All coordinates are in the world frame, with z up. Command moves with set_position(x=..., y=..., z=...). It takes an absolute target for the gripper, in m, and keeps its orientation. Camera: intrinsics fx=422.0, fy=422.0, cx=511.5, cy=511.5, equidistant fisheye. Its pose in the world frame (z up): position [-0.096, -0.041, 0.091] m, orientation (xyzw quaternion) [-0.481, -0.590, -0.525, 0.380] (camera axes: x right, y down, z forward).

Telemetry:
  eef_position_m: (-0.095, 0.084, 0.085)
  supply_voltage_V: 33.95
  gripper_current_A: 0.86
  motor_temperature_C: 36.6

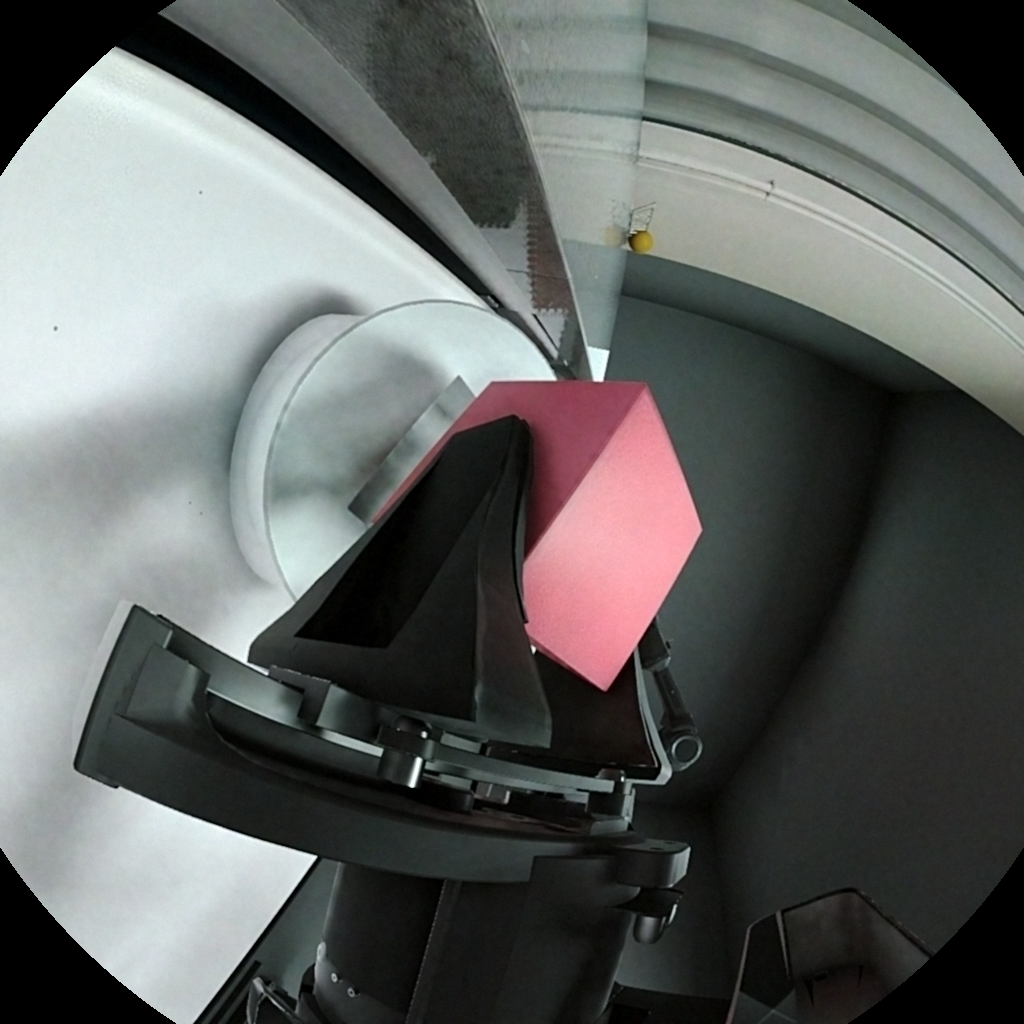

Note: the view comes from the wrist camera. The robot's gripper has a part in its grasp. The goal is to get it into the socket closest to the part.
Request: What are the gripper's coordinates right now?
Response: (-0.095, 0.084, 0.085)
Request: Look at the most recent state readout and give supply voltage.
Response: 33.95 V
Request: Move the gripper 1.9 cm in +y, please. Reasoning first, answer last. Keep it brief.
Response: Now at (-0.095, 0.084, 0.085)
Move by (0.000, 0.019, 0.000)
x: -0.095 + 0.000 = -0.095
y: 0.084 + 0.019 = 0.103
z: 0.085 + 0.000 = 0.085
Answer: set_position(x=-0.095, y=0.103, z=0.085)
